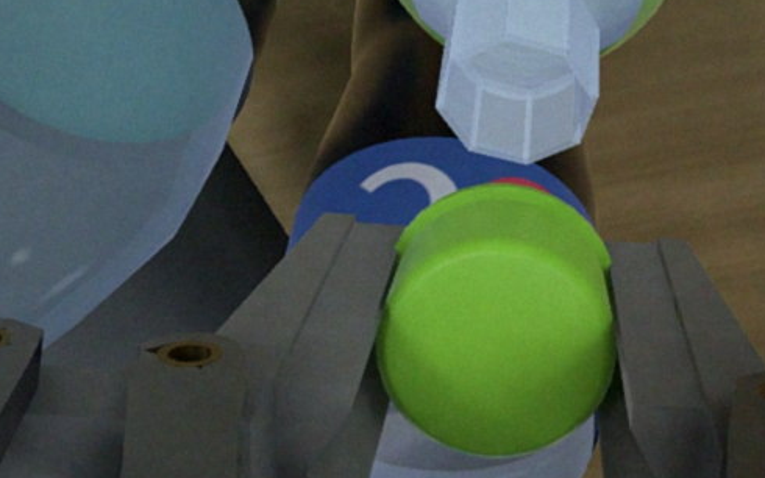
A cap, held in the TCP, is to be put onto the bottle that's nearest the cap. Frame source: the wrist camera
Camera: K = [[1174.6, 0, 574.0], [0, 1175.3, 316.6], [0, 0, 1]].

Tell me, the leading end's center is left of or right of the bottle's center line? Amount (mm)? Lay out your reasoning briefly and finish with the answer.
Leading end at [500, 297], bottle at [516, 102]
Gap along the axis ≈ 42.4 mm
Pushed straight on, it lands at [514, 110]
Its miss has a component of 1.1 px left
Scale that way ≈ 6.06 px/mm
Offset = 1.1 / 6.06 = 0.2 mm
Final answer: Left, 0.2 mm
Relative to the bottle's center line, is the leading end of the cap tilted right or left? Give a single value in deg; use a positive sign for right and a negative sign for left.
0
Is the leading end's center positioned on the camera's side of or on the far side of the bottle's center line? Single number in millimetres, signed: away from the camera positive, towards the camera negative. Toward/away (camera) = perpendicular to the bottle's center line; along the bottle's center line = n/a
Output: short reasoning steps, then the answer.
Leading end at [500, 297], bottle at [516, 102]
Gap along the axis ≈ 42.4 mm
Pushed straight on, it lands at [514, 110]
Its miss has a component of 8.1 px away from the camera
Scale that way ≈ 4.85 px/mm
Offset = 8.1 / 4.85 = 1.7 mm
Final answer: 1.7
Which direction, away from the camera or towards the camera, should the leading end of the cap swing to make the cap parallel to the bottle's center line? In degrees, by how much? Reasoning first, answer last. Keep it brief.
If it were straight, the cap would be seen about 47° from end-on
It's seen about 19° from end-on
Its back end leans 47 - 19 = 28° towards the camera, so its leading end points away from the camera
Final answer: Towards, 28 deg
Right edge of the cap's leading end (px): [616, 305]
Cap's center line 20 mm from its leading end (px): [496, 347]
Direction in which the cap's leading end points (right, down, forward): [-0.03, -0.34, 0.94]
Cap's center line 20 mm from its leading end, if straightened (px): [492, 409]
